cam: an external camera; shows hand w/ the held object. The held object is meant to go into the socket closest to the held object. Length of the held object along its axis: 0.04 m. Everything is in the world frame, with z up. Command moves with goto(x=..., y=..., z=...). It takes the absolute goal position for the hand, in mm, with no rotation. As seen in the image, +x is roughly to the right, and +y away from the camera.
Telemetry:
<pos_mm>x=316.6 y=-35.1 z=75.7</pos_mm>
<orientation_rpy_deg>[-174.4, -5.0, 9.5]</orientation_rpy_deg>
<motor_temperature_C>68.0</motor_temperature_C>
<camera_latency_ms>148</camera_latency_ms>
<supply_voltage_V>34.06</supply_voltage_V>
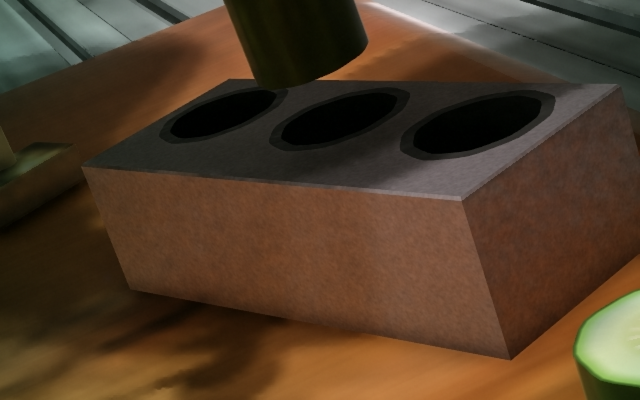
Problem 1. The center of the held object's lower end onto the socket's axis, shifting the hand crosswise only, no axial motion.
goto(x=318.4, y=-37.8, z=75.7)
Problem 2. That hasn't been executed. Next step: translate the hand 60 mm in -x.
goto(x=256.6, y=-35.1, z=75.7)
